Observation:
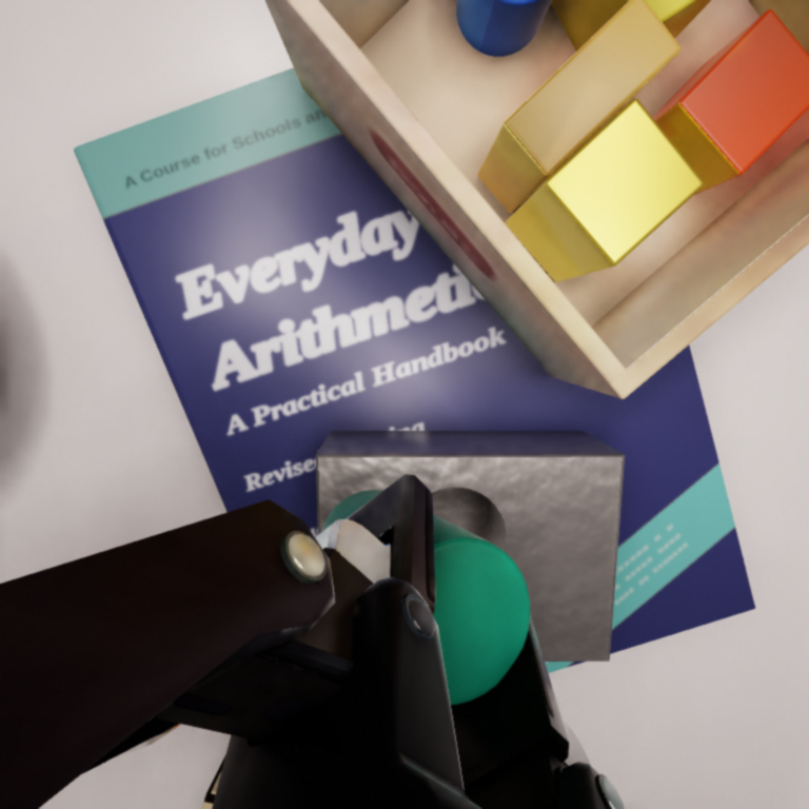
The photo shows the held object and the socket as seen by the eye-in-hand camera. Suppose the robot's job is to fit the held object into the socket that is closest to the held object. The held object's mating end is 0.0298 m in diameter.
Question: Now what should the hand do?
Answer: Swing the held object's tail end 19.4° to the left and 8.4° away from the viewer, pivoting on its leading end. Move the held object 25 mm to the right and 4 mm away from the viewer. Then guide it straight in.

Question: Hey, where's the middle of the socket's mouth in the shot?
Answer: (454, 537)

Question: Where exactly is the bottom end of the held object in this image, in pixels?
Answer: (369, 540)

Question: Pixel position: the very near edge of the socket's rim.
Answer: (451, 487)

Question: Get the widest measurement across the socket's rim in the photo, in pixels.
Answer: 104

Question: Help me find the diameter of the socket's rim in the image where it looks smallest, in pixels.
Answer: 97

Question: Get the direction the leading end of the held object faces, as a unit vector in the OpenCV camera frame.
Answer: [-0.34, 0.01, 0.94]

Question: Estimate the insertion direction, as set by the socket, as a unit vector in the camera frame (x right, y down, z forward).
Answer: [-0.02, -0.16, 0.99]

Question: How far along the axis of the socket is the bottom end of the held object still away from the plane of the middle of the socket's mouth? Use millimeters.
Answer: 7 mm

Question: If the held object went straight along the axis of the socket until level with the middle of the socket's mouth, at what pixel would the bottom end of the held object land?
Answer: (371, 530)

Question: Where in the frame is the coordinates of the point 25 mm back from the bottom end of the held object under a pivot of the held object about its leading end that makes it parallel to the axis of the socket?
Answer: (364, 584)
